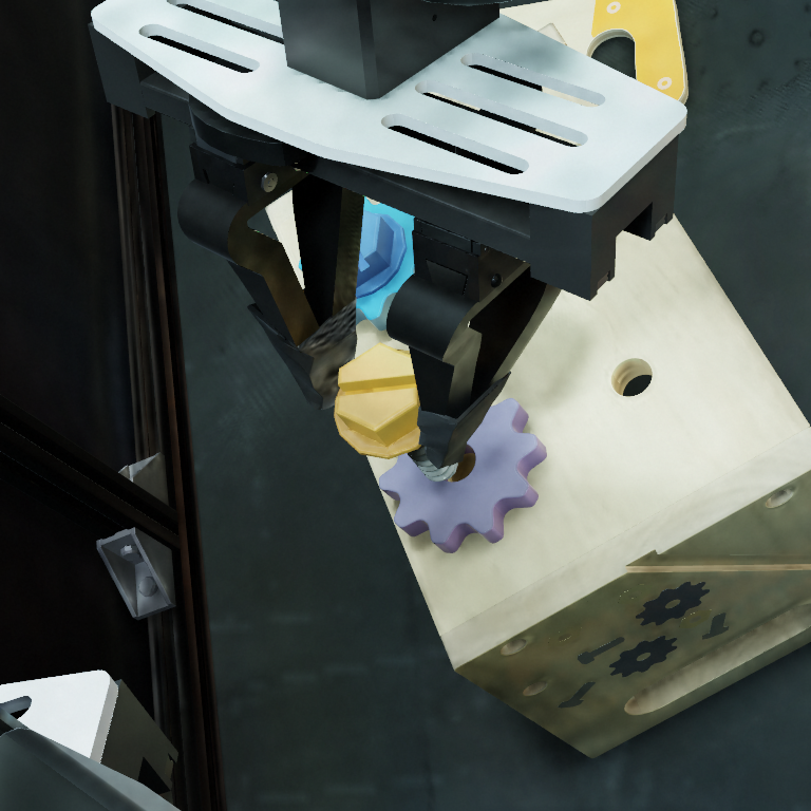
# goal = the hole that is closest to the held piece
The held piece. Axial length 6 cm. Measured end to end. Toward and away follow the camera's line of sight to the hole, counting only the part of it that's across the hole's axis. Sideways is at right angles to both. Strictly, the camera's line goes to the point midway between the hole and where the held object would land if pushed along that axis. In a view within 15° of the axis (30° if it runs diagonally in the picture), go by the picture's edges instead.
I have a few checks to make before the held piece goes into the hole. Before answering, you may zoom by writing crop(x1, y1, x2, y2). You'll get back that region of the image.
crop(370, 420, 500, 550)
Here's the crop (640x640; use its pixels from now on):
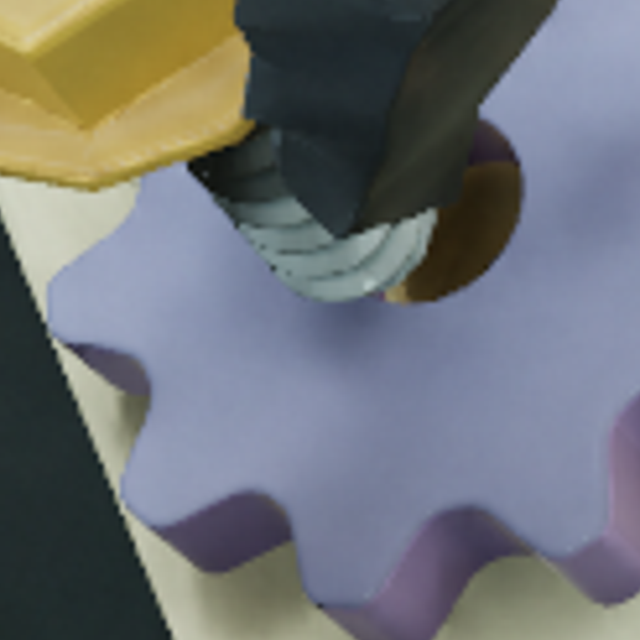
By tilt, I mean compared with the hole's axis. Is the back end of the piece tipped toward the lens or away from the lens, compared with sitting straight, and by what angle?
Toward the lens, 6°
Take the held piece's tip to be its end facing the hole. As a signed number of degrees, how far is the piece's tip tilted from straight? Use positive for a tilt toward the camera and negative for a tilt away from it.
-6°
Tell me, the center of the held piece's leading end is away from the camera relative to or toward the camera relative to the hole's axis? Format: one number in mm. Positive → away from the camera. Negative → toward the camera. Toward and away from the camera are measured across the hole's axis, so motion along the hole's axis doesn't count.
2
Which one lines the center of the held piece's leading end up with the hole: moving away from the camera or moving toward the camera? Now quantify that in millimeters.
Toward, 2 mm
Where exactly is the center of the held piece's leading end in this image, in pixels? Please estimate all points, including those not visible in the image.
(354, 222)
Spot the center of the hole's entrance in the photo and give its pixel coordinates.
(424, 205)
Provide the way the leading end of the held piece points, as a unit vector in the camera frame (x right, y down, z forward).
[0.32, 0.42, 0.85]
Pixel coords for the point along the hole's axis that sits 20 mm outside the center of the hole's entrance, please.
(293, 77)
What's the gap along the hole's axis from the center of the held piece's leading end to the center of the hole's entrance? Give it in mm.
2 mm
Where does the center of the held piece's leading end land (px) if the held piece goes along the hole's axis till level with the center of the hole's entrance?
(366, 234)
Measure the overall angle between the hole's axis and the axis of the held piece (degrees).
7 degrees
